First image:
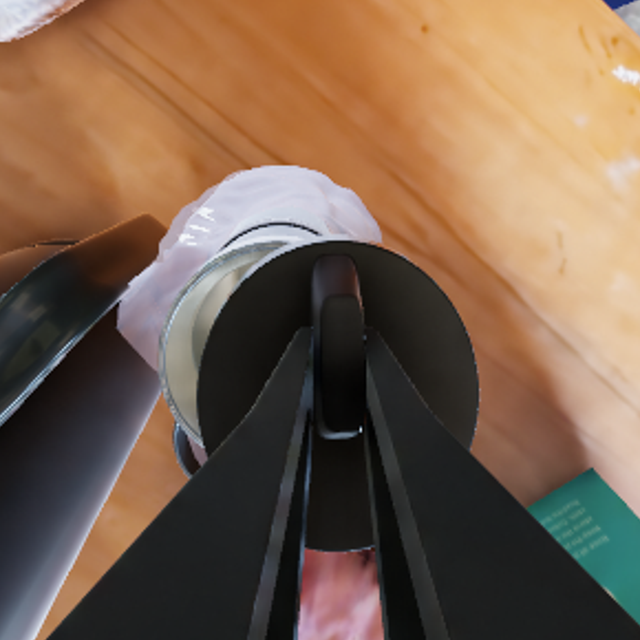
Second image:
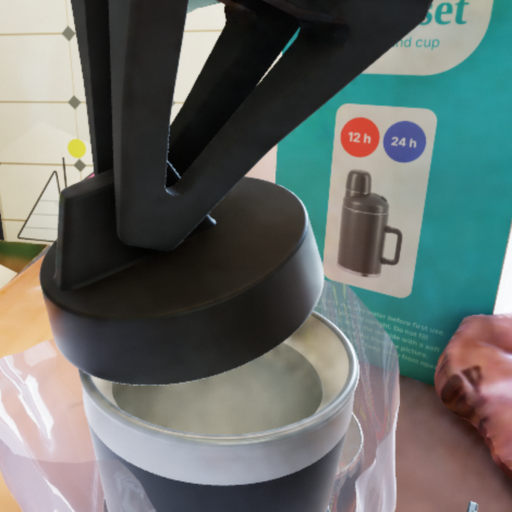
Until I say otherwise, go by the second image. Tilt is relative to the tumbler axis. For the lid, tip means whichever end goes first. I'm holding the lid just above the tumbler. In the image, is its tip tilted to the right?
Yes
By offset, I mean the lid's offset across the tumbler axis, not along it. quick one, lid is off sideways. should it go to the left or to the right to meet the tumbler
to the right
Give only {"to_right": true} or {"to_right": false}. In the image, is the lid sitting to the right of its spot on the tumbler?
{"to_right": false}
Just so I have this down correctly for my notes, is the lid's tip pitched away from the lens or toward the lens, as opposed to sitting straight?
Away
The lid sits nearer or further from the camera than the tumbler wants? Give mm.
Further, 15.4 mm.
